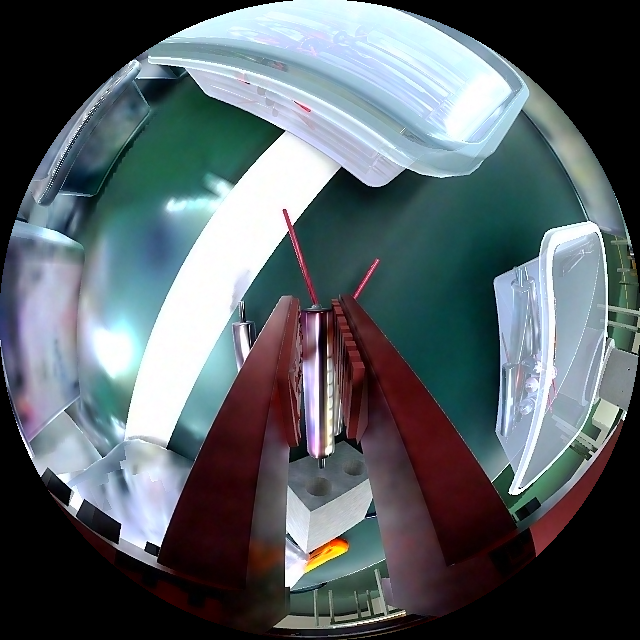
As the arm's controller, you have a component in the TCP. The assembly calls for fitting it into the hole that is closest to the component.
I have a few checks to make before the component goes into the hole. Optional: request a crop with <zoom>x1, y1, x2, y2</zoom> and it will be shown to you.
<zoom>230, 410, 380, 560</zoom>
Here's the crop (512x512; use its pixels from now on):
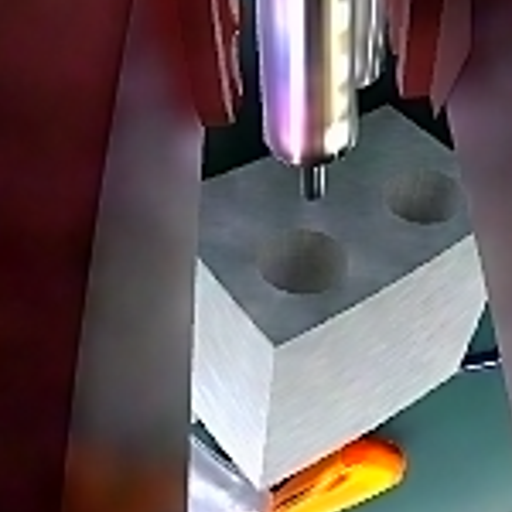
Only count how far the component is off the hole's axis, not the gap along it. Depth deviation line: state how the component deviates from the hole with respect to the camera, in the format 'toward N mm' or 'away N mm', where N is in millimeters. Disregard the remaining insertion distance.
away 2 mm
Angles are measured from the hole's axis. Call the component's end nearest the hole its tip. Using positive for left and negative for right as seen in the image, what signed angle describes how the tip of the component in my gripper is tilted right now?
-6°
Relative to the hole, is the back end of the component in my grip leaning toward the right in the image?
No
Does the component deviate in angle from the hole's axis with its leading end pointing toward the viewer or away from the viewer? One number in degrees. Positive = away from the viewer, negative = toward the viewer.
0
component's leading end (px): (312, 194)
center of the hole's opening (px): (302, 260)
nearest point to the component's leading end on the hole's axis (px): (308, 207)
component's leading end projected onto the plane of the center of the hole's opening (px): (305, 248)
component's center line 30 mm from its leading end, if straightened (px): (333, 16)
